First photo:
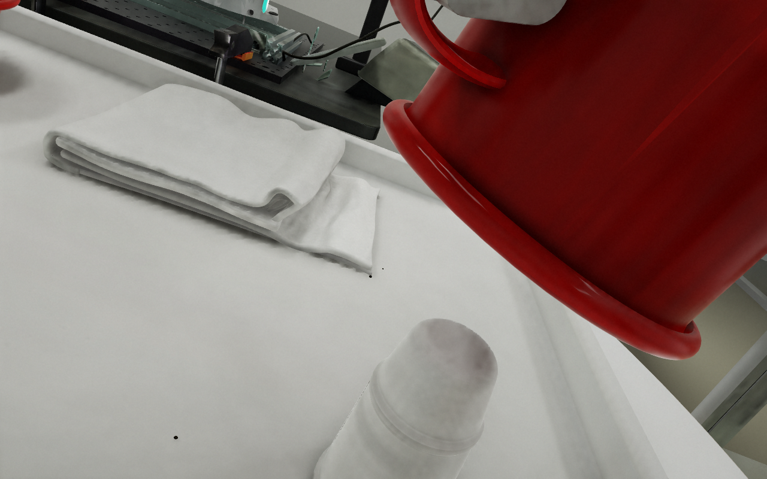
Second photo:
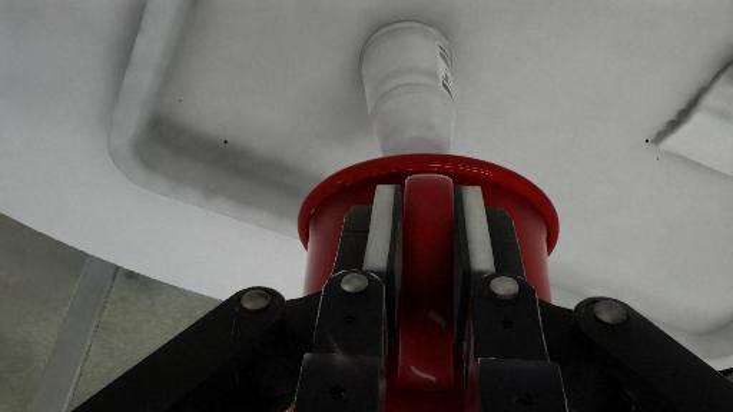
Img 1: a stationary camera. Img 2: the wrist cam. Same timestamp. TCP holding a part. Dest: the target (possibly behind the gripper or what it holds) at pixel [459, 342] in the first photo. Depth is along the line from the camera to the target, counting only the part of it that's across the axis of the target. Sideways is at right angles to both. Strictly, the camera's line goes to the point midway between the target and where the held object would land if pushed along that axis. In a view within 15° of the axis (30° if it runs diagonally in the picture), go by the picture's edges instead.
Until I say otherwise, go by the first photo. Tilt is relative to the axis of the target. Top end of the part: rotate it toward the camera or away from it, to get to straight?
Toward
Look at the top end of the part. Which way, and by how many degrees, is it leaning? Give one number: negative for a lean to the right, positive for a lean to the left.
-11.3°
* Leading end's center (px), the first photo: (527, 222)
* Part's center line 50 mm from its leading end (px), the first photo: (679, 47)
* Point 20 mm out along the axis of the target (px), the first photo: (490, 287)
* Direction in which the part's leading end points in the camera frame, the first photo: [-0.55, 0.75, 0.37]
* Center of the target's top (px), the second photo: (416, 155)
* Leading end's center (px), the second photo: (425, 228)
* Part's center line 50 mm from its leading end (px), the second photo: (423, 363)
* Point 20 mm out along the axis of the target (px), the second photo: (420, 189)
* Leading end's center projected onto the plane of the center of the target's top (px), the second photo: (417, 156)
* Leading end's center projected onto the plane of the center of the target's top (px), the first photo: (459, 341)
